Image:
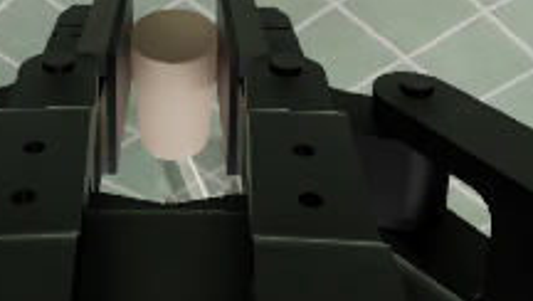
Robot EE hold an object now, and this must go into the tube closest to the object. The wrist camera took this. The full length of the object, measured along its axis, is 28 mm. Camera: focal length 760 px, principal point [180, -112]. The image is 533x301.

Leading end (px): [174, 135]
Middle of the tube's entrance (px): [195, 165]
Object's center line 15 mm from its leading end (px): [174, 82]
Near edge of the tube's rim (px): [207, 196]
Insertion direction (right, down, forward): [0.22, 0.78, 0.59]
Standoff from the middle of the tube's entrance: 13.2 mm
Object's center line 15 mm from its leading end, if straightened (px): [157, 94]
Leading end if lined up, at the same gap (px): [183, 132]
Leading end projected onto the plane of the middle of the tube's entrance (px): [186, 168]

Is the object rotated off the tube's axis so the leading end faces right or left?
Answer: Left

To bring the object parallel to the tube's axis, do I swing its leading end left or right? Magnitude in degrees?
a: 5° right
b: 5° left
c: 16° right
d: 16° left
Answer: c

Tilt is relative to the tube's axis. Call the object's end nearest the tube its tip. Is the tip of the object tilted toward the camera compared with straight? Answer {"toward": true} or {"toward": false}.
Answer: {"toward": true}
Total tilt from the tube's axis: 18°
